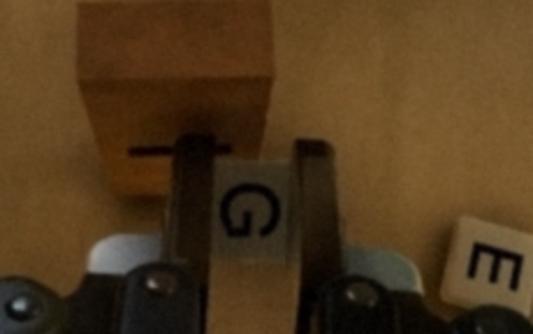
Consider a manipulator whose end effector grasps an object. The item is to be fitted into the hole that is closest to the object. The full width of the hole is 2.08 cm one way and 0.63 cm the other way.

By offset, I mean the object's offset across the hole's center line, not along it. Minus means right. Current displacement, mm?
-14 mm
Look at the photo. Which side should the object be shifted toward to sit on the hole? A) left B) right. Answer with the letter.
A
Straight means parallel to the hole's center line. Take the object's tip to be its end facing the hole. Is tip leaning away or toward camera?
toward
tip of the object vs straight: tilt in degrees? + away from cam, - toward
-14.9°
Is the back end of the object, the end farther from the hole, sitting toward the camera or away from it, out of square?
Away from it
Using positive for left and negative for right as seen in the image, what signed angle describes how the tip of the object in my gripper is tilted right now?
-3.7°
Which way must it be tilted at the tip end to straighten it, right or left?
left
